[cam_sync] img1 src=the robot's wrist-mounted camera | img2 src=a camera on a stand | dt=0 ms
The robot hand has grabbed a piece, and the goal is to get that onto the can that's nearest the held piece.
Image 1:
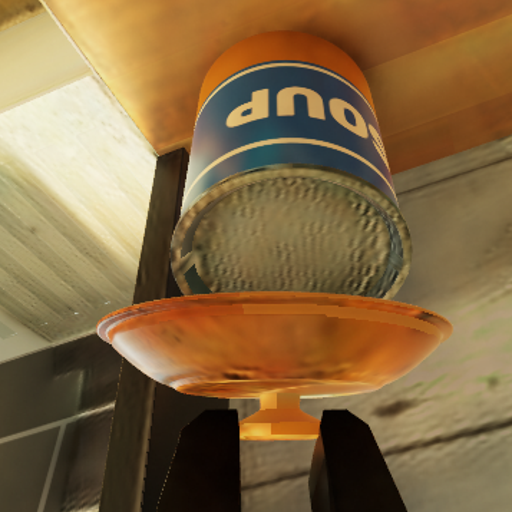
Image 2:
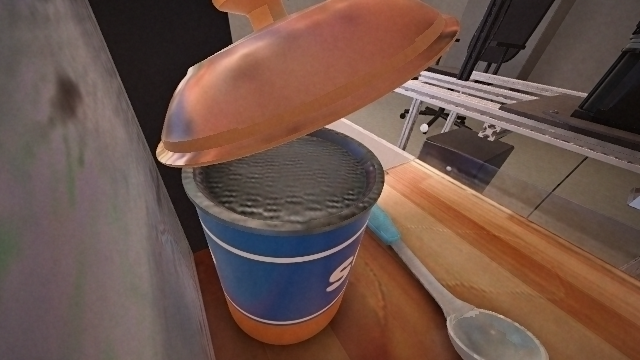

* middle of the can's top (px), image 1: [294, 266]
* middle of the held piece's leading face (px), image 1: [281, 336]
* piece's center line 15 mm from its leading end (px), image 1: [280, 398]
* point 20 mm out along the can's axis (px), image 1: [297, 322]
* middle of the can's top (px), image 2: [290, 156]
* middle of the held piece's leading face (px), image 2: [293, 78]
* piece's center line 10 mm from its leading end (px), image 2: [278, 41]
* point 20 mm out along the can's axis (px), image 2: [291, 98]
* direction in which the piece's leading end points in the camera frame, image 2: [0.35, 0.73, 0.59]
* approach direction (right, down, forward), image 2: [-0.10, 0.81, 0.58]
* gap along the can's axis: 24.9 mm
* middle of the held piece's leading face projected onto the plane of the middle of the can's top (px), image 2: [291, 151]
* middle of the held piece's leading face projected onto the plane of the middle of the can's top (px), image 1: [279, 265]

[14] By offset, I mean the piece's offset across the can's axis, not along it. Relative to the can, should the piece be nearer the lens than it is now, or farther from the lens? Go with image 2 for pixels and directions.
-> Nearer

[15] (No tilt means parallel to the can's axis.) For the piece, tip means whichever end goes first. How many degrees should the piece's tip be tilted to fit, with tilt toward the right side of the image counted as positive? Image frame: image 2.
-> -26°

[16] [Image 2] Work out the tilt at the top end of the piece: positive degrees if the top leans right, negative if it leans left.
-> -26°

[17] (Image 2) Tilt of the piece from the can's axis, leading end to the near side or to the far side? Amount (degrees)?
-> 0 degrees

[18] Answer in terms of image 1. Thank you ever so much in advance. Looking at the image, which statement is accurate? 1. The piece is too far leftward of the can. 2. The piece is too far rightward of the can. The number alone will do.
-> 1

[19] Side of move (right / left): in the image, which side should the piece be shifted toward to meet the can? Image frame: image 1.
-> Right

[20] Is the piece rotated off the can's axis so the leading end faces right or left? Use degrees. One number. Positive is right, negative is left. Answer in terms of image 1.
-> +2

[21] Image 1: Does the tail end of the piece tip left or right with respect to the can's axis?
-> left
